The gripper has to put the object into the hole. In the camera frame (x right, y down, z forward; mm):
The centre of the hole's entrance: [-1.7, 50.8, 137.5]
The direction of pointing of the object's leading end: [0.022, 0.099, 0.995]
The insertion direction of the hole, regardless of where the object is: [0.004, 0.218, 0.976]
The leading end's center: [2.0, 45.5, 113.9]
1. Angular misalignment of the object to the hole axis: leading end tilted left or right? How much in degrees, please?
1° right
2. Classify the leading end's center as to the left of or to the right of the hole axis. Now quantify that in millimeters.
3.8 mm right
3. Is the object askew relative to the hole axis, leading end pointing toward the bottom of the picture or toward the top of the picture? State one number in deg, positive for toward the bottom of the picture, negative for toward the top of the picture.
-7
